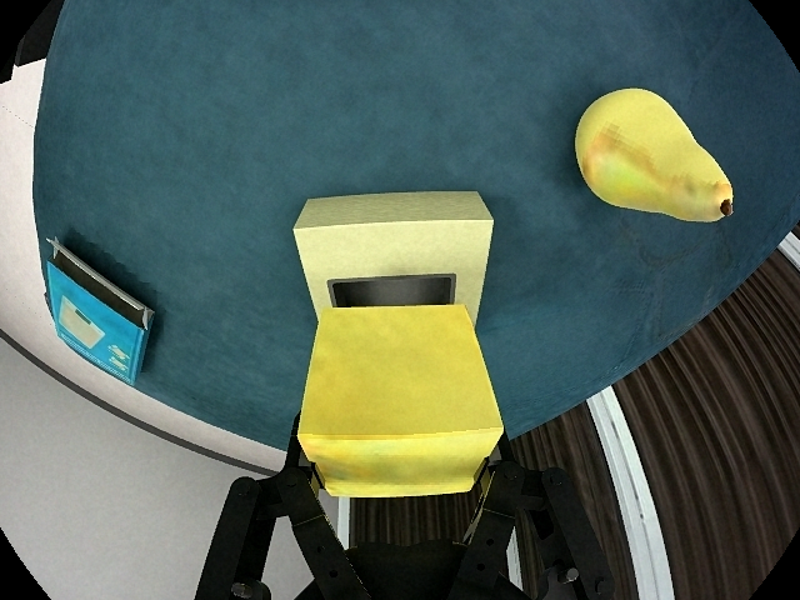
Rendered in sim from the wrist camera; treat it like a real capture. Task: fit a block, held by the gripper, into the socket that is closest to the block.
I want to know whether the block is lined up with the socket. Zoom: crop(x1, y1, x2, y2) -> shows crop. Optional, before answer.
crop(140, 160, 560, 580)
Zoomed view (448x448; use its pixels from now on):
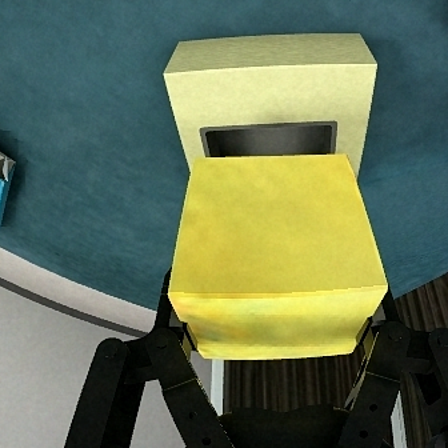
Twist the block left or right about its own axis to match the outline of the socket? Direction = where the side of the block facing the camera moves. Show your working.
Across its leading end, its midline runs from (204, 206) to (339, 203)
Matched to the socket, that would run from (205, 208) to (339, 201)
So it's rolled about 2° right
Final answer: left
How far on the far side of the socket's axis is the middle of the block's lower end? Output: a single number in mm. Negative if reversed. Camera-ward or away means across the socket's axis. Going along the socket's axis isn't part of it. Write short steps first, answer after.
Leading end at (272, 205), socket at (271, 172)
Gap along the axis ≈ 38.6 mm
Pushed straight in, it lands at (270, 154)
Its miss has a component of 18.1 px closer to the camera
Scale that way ≈ 1.15 px/mm
Offset = 18.1 / 1.15 = 15.7 mm
Final answer: -15.7
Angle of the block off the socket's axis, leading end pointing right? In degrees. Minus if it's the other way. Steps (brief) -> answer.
Leading end at (272, 205)
50 mm back along its center line: (275, 292)
If it were straight, that would be at (274, 295)
The difference has a component of 1.0 px right
At about 2.34 px/mm, that's 1.0 / 2.34 = 0.4 mm
Its tail end leans asin(0.4 / 50) = 0° that way
Final answer: 0
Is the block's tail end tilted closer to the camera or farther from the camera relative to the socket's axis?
closer
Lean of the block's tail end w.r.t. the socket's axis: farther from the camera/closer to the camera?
closer
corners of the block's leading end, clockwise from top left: (194, 155), (348, 151), (331, 241), (213, 244)
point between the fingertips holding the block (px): (274, 267)
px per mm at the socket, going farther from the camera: 1.1
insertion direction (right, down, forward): [-0.03, -0.68, 0.73]
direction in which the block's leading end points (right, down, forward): [-0.04, -0.62, 0.78]
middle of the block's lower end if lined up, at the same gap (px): (272, 222)
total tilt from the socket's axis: 4°
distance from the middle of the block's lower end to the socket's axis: 15.8 mm
